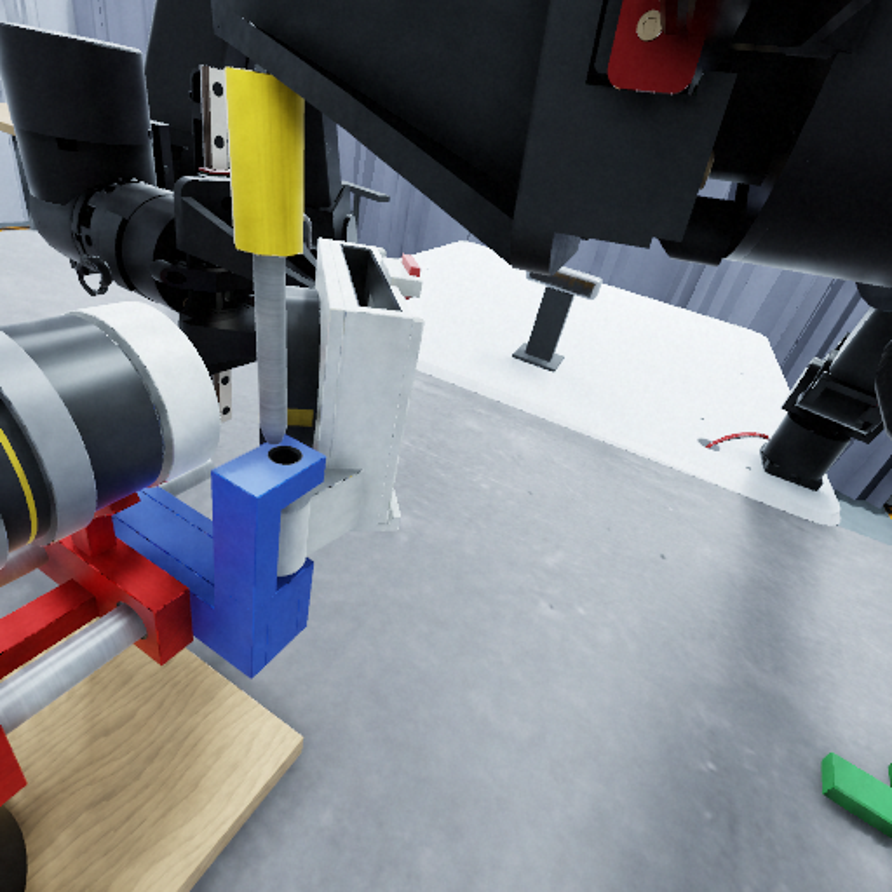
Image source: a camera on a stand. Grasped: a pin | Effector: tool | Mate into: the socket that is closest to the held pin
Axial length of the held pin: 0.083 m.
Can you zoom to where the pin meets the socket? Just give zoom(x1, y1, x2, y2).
zoom(150, 300, 330, 480)
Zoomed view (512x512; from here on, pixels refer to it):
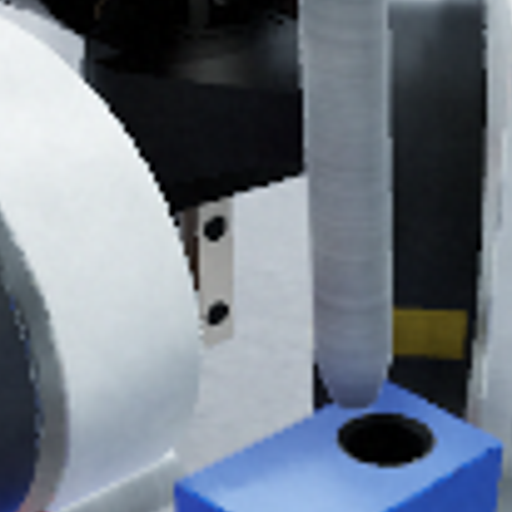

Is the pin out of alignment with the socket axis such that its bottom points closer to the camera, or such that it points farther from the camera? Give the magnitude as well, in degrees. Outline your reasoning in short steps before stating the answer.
If it were straight, the pin would be seen about 56° from end-on
It's seen about 58° from end-on
Its upper end leans 58 - 56 = 2° farther from the camera, so its bottom points closer to the camera
Answer: closer, 2 deg

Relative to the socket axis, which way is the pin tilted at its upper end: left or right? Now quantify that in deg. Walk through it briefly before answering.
Bottom at (354, 401)
30 mm back along its center line: (346, 107)
If it were straight, that would be at (365, 113)
The difference has a component of 19.5 px left
At about 12.34 px/mm, that's 19.5 / 12.34 = 1.6 mm
Its upper end leans asin(1.6 / 30) = 3° that way, so its bottom points right
Answer: left, 3 deg

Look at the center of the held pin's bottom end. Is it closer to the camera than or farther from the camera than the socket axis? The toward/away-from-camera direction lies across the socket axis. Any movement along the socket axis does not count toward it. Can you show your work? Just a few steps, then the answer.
Bottom at (354, 401), socket at (386, 439)
Gap along the axis ≈ 2.7 mm
Pushed straight in, it lands at (353, 423)
Its miss has a component of 14.8 px farther from the camera
Scale that way ≈ 5.83 px/mm
Offset = 14.8 / 5.83 = 2.5 mm
Answer: farther

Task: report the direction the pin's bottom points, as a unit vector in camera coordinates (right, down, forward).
[-0.15, 0.84, 0.52]

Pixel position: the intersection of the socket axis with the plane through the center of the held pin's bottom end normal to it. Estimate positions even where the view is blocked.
(388, 417)
